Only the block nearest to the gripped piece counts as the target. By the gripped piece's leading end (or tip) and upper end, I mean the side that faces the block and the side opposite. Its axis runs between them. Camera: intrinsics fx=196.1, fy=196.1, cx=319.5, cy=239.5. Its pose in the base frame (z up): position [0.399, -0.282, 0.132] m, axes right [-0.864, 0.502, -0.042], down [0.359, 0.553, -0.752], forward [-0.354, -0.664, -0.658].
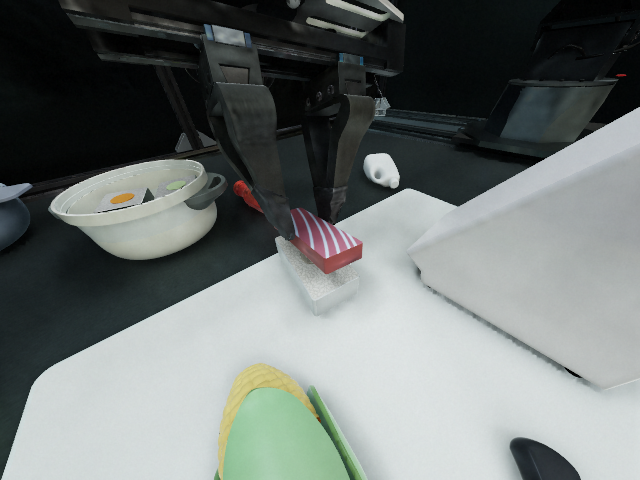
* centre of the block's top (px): [312, 254]
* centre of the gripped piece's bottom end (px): [311, 240]
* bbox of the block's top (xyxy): [273, 222, 361, 301]
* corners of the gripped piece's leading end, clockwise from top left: [273, 227], [302, 218], [363, 258], [325, 275]
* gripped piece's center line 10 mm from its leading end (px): [309, 227]
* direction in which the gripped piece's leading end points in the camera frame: [0.06, 0.87, 0.49]
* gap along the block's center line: 13.9 mm
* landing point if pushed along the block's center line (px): [312, 254]
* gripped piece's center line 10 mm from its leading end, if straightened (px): [310, 228]
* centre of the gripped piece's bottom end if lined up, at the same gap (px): [311, 240]
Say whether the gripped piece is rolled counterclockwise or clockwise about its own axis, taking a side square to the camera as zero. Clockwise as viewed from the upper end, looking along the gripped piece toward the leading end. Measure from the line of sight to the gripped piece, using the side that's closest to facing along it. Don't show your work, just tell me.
counterclockwise
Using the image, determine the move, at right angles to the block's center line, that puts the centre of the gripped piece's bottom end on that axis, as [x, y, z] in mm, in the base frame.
[0.0, 0.1, 0.0]
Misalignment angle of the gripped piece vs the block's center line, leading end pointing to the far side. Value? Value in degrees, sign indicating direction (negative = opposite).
-12
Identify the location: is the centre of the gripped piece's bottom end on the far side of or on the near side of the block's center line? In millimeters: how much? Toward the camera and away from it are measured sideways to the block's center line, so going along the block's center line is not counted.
0.1 mm to the far side
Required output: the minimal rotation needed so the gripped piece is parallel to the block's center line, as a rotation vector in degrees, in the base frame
[-11, 5, 0]
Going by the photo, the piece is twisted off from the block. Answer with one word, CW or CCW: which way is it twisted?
CCW
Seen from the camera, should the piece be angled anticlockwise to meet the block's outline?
No
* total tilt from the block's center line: 12 degrees
